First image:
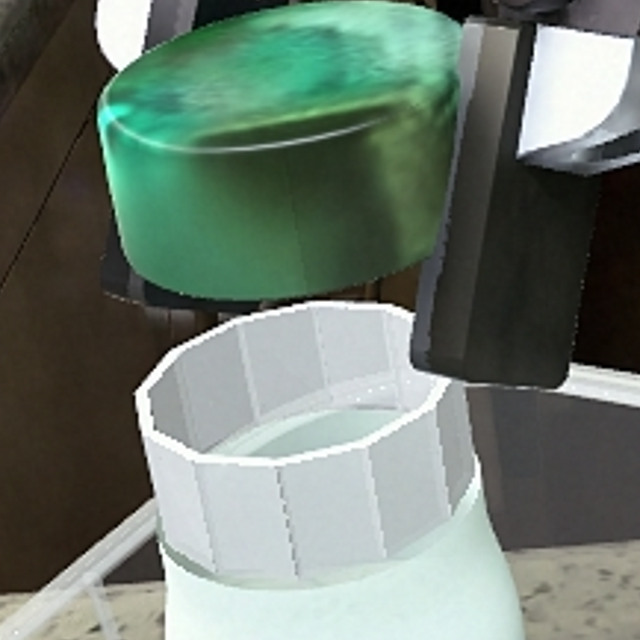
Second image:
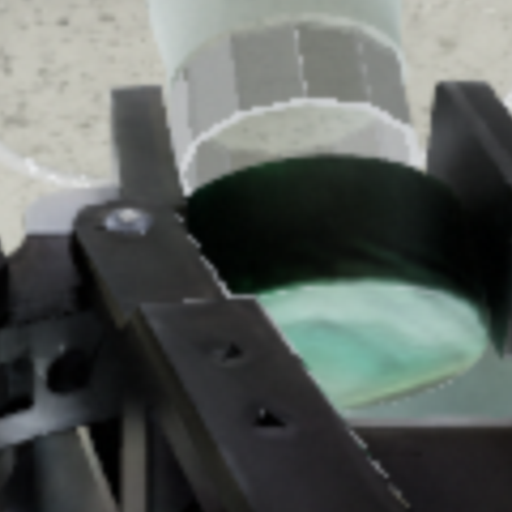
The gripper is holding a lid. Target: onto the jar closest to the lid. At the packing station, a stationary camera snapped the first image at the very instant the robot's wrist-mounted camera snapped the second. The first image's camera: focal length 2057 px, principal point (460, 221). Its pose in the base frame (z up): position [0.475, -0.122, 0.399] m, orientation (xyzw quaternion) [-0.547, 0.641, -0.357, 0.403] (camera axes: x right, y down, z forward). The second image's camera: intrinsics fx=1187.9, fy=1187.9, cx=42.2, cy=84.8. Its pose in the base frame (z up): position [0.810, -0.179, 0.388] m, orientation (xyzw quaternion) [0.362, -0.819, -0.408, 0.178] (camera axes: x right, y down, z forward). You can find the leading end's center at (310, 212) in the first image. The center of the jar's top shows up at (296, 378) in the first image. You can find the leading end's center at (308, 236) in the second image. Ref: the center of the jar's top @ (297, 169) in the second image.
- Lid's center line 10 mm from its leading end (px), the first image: (295, 129)
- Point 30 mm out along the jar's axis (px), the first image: (250, 127)
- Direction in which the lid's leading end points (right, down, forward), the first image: [0.13, 0.90, 0.42]
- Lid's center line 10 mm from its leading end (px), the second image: (318, 303)
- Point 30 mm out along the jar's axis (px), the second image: (325, 357)
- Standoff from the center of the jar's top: 16 mm
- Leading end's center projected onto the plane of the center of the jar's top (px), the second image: (293, 138)
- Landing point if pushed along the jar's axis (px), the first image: (332, 341)

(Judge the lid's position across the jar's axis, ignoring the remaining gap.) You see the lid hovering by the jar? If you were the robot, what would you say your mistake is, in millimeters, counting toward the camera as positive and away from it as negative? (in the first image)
-7 mm

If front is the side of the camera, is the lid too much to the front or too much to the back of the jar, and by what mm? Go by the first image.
Too much to the back, 7 mm.

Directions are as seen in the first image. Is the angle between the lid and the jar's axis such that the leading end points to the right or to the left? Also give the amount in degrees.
Right, 0.1°

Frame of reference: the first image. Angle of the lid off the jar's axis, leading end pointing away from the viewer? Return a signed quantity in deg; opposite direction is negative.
0.0

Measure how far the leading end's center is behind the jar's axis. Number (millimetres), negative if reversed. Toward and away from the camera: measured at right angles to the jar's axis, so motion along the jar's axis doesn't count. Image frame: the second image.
-8
